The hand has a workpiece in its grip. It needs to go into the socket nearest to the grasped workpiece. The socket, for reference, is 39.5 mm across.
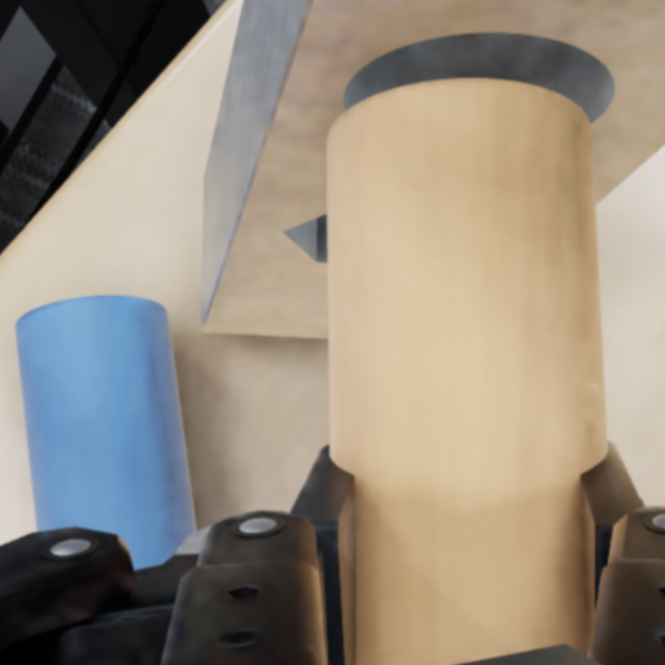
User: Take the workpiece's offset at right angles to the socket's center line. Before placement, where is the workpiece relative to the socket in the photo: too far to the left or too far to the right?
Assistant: It's too far to the left.
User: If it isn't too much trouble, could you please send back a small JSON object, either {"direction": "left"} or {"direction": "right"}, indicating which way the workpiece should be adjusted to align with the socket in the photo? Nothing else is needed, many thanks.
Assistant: {"direction": "right"}
